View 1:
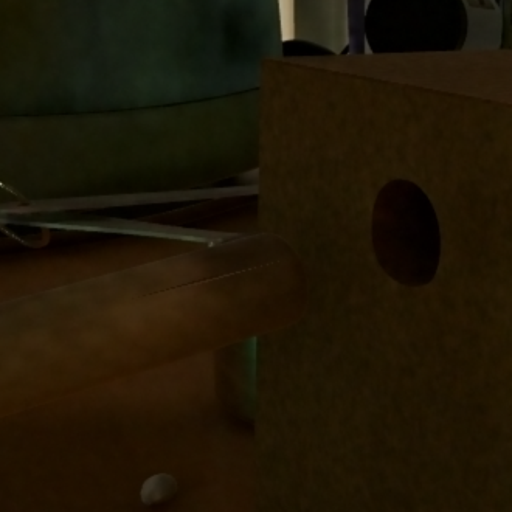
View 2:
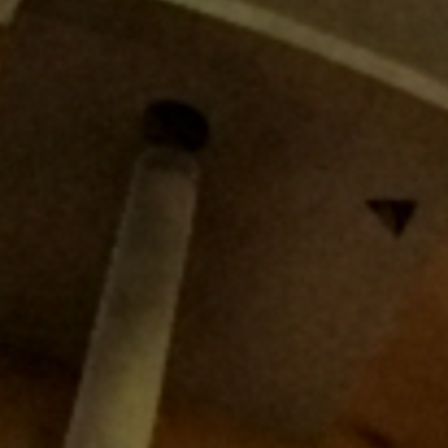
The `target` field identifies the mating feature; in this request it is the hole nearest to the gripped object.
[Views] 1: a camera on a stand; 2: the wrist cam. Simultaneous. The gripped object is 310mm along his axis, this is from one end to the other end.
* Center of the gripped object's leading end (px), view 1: [294, 276]
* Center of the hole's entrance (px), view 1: [404, 235]
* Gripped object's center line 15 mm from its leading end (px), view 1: [170, 311]
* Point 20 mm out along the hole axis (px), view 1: [252, 254]
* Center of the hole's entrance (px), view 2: [174, 128]
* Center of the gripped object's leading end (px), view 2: [168, 163]
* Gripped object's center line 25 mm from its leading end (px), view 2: [156, 221]
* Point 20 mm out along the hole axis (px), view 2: [169, 159]
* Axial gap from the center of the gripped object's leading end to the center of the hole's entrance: 15.0 mm
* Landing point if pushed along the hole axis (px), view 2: [171, 139]
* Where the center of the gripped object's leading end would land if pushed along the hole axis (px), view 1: [405, 261]
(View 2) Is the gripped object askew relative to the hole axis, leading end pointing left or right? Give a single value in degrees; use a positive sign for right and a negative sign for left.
2
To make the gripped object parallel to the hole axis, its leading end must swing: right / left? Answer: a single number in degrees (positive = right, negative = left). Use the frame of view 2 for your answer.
-2
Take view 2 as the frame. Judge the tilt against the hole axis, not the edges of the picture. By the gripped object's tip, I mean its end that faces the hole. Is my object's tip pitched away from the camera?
No.
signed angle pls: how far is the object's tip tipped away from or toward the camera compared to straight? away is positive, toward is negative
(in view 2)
-8°
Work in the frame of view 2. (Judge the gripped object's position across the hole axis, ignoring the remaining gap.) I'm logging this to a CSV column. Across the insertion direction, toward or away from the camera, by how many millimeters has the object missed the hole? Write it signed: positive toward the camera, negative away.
-3.0
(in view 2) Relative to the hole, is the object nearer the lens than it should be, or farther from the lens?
Farther
